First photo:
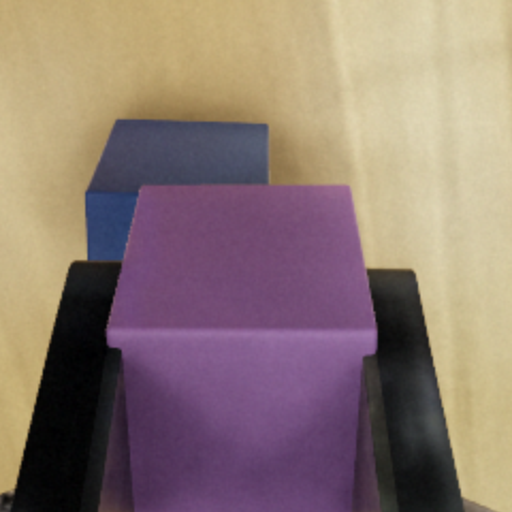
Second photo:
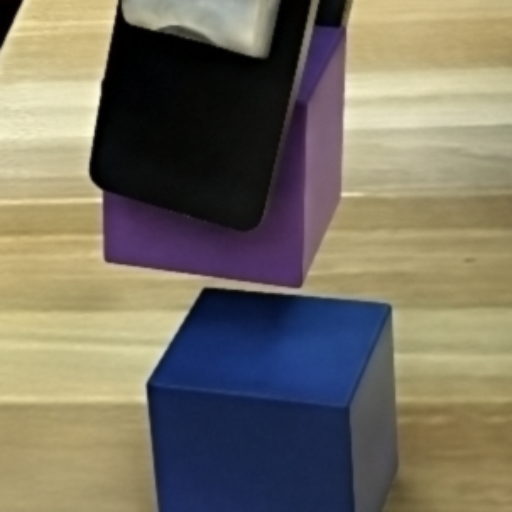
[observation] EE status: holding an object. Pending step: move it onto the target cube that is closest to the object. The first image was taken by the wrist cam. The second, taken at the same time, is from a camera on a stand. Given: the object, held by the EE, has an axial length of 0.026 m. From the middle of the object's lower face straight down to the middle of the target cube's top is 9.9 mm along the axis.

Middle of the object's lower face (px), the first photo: (246, 268)
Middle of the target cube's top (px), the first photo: (176, 275)
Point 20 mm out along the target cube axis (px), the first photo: (159, 374)
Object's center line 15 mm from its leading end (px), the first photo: (244, 355)
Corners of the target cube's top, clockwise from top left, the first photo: (82, 191), (271, 197), (265, 355), (88, 348)
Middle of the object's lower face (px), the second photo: (225, 231)
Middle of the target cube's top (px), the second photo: (271, 341)
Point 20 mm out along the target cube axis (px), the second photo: (261, 199)
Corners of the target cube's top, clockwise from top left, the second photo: (202, 284), (394, 301), (348, 405), (142, 383)
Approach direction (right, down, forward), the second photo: [0.11, 0.92, 0.38]
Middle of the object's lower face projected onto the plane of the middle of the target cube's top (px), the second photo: (230, 298)
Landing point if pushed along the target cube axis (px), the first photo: (248, 227)

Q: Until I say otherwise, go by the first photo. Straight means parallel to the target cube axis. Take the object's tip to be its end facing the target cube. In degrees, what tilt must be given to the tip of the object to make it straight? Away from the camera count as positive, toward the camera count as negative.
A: +4°

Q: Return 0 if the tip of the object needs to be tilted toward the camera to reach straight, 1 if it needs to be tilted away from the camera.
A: 1

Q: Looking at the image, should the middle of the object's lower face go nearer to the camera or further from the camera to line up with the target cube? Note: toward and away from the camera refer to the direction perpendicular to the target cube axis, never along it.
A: Further

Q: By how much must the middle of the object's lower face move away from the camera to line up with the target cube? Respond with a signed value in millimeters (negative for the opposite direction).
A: 9

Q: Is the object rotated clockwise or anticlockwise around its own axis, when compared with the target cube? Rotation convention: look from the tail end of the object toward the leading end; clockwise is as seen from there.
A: Anticlockwise

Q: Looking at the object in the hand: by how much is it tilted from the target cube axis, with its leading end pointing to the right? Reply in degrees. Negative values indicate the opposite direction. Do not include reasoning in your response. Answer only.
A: -1
